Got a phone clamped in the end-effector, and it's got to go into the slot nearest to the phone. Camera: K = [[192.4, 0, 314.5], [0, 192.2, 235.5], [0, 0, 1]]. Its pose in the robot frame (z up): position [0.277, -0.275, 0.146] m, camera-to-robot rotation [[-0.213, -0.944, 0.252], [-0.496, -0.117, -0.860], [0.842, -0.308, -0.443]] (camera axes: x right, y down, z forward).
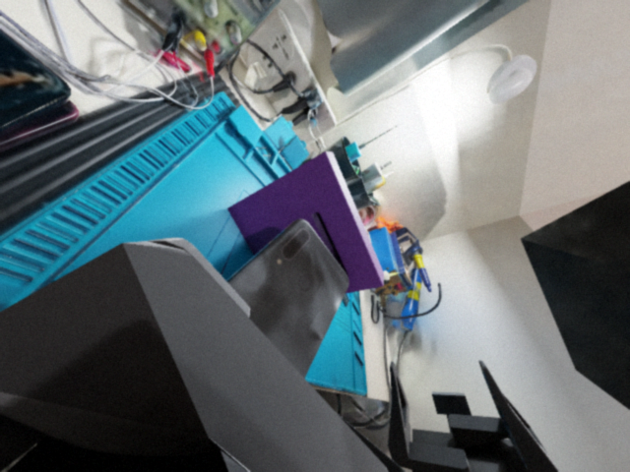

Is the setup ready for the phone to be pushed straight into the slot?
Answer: Not yet. Tilt the phone's back end 9° right and 13° toward the top of the picture, pivoting on its leading end. Roll it 8° clockwise, as seen from its back end. Shift the phone 1.8 mm left and 7.9 mm toward the bottom of the picture. Then push it straight in.
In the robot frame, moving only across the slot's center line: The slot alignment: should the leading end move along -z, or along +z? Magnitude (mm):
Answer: -z, 5.1 mm
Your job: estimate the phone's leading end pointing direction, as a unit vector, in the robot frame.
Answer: [0.58, -0.77, 0.25]
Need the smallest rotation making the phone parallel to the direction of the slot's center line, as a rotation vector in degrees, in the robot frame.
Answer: [13, 7, -8]
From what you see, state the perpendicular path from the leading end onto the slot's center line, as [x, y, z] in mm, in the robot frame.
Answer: [-5.5, -3.0, -5.1]
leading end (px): [326, 250]
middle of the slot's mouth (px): [330, 247]
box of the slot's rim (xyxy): [310, 211, 349, 279]
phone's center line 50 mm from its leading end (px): [295, 291]
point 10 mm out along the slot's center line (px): [328, 251]
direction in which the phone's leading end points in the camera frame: [0.47, -0.54, 0.70]
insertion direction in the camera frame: [0.33, -0.35, 0.87]
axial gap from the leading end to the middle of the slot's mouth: 23.6 mm
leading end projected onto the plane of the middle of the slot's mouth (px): [332, 240]
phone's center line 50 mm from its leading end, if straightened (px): [304, 281]
